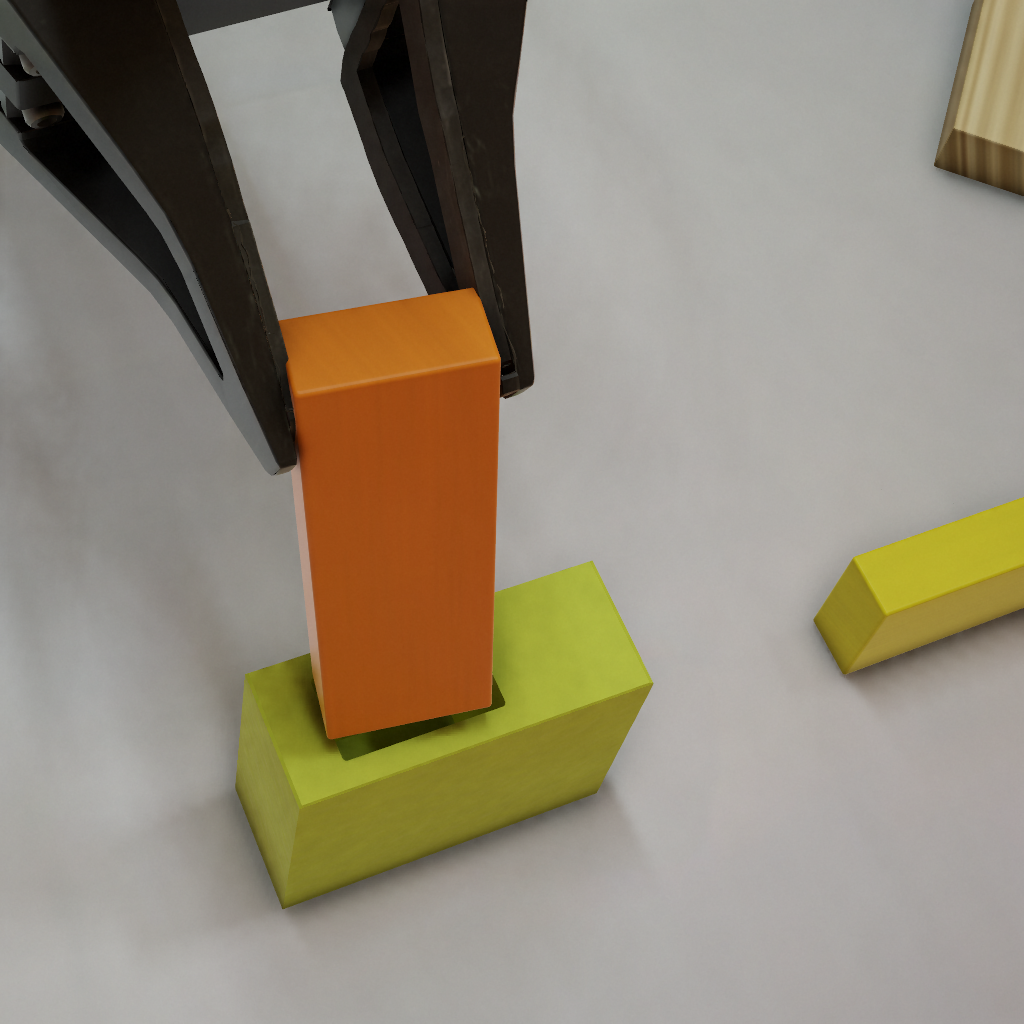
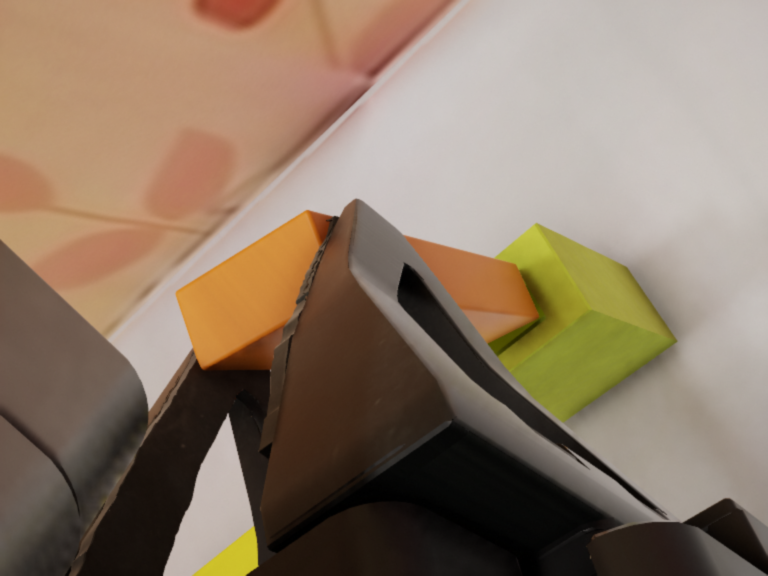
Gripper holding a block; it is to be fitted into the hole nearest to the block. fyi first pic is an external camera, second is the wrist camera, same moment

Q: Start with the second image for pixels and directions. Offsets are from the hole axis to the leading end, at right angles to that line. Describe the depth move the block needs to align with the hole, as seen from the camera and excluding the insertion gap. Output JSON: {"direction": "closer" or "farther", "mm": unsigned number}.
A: {"direction": "farther", "mm": 0.7}
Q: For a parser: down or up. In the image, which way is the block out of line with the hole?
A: up
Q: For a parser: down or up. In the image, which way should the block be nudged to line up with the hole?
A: down
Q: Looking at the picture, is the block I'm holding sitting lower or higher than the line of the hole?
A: higher
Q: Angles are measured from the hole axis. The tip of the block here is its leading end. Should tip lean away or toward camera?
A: toward
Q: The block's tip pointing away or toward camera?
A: away
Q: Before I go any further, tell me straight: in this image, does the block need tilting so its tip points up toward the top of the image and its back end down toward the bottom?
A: No
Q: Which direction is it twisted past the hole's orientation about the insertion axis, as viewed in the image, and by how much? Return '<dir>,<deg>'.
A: clockwise,10
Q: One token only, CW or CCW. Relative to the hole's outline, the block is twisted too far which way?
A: CW
